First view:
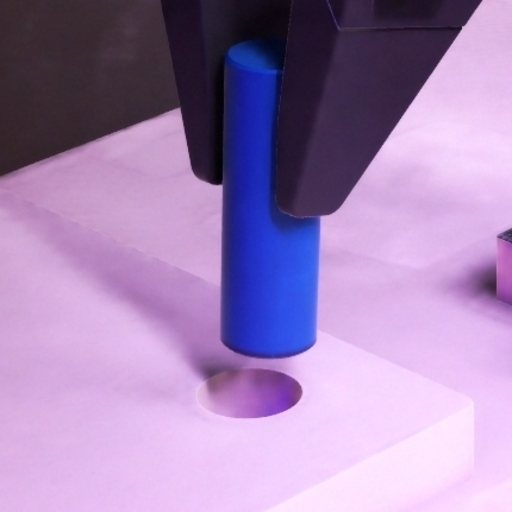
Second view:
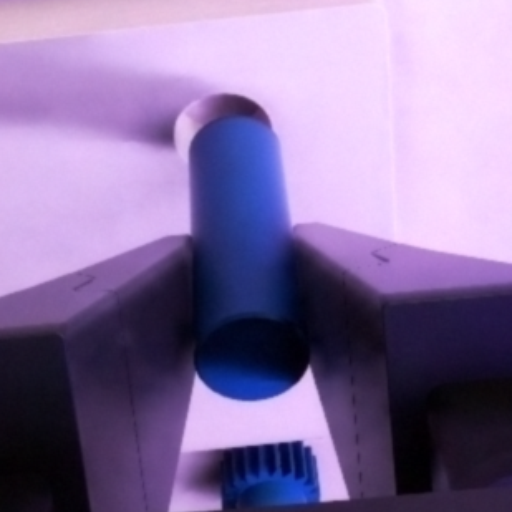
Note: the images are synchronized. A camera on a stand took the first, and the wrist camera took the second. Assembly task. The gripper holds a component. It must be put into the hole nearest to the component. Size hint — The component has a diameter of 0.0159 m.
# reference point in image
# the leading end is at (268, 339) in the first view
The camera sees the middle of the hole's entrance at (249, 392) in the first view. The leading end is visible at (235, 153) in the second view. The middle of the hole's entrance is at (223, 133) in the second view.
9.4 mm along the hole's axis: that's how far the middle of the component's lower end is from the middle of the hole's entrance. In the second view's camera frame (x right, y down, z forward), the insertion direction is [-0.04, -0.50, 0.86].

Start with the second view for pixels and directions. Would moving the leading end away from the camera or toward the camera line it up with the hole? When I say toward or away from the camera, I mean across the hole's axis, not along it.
Away
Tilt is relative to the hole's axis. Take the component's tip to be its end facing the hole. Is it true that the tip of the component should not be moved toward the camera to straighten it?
No
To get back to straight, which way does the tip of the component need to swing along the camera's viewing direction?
Toward the camera
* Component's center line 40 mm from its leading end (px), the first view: (274, 110)
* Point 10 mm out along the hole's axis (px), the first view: (247, 338)
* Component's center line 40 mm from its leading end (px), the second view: (248, 312)
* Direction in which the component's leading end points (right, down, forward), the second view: [-0.04, -0.45, 0.89]
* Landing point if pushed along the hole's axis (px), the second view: (232, 120)
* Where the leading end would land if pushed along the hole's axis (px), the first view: (269, 390)
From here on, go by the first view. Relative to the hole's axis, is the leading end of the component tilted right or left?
Left
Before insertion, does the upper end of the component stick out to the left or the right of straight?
right
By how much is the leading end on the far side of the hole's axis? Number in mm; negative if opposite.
+0.5
